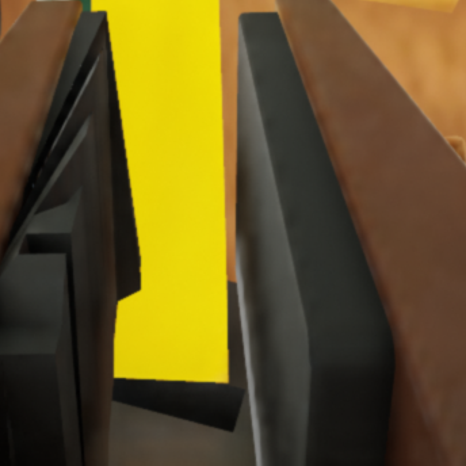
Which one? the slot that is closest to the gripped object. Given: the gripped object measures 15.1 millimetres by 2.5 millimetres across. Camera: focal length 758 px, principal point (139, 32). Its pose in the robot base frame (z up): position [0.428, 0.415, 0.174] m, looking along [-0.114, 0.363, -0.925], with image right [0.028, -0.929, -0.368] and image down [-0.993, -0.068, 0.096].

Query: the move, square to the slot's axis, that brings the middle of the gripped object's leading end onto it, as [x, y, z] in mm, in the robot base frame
[1.1, 1.2, -3.0]

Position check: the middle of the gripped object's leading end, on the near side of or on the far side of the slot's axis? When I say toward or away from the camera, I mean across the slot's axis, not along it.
Near side

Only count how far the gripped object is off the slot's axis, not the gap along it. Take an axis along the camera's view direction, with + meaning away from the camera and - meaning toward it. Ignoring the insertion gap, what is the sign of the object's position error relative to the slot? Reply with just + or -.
-

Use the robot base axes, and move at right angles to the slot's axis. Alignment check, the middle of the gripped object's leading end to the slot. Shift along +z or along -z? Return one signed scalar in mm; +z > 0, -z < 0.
-3.0

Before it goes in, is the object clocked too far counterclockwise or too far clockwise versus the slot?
counterclockwise

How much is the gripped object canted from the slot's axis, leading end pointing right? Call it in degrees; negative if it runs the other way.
-5.0

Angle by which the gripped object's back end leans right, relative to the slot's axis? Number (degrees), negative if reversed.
5.0

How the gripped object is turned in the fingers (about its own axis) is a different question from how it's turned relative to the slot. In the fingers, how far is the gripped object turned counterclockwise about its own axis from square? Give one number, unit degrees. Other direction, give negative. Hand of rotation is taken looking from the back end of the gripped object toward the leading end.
-0.9

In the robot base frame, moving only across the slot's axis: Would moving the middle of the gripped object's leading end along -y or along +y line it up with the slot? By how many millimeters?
+y, 1.2 mm

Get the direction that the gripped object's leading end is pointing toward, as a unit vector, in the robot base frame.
[-0.94, 0.08, -0.32]

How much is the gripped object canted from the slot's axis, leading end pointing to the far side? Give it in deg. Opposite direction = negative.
0.9

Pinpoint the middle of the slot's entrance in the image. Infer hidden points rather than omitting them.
(163, 390)

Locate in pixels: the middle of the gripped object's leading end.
(158, 370)

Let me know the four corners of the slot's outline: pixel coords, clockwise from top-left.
(101, 354), (245, 389), (233, 432), (81, 392)

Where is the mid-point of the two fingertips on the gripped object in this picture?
(180, 147)

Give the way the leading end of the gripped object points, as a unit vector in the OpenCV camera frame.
[0.01, 0.90, 0.43]

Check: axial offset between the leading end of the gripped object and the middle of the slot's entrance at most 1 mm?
No

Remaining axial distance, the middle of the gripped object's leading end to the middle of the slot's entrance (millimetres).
7.3 mm

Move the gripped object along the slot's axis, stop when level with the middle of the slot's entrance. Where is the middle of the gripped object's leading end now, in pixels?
(163, 416)

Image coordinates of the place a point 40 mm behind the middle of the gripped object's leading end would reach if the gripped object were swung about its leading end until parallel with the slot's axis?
(117, 42)
